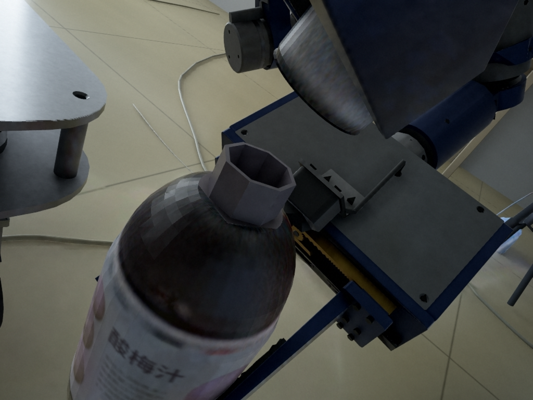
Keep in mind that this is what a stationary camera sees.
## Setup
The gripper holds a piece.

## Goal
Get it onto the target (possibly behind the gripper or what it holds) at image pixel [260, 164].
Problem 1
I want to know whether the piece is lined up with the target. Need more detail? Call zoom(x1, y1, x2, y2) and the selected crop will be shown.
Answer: zoom(140, 0, 420, 280)
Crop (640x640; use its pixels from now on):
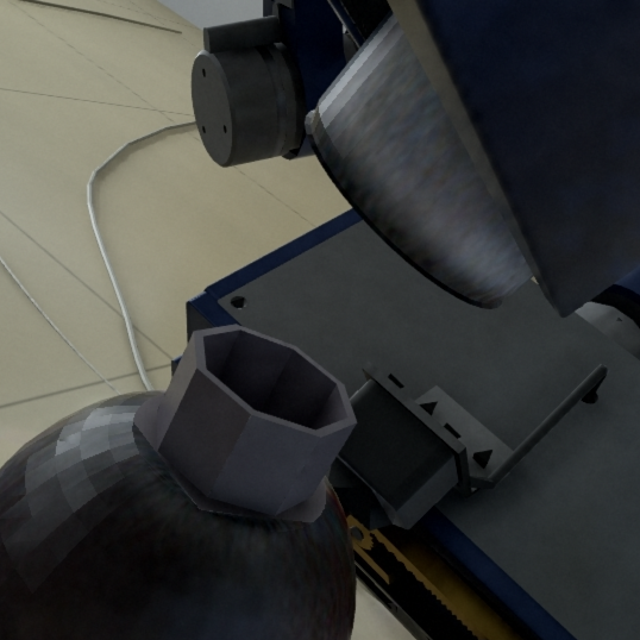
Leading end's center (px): (409, 207)
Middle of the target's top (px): (276, 376)
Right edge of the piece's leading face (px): (503, 297)
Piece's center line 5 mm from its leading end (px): (439, 175)
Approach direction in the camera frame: [-0.44, 0.74, 0.51]
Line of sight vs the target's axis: 64°
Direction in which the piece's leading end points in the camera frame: [-0.62, 0.58, 0.54]
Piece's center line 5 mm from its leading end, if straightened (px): (431, 168)
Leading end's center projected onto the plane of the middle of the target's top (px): (295, 405)
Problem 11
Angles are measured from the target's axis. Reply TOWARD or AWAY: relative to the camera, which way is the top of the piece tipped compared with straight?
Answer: TOWARD
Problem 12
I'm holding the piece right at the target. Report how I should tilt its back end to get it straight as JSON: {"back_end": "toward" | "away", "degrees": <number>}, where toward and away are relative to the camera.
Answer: {"back_end": "away", "degrees": 4}
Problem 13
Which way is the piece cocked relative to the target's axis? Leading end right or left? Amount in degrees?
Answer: Left, 14°
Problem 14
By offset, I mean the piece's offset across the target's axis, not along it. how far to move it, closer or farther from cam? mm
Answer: farther, 5.2 mm
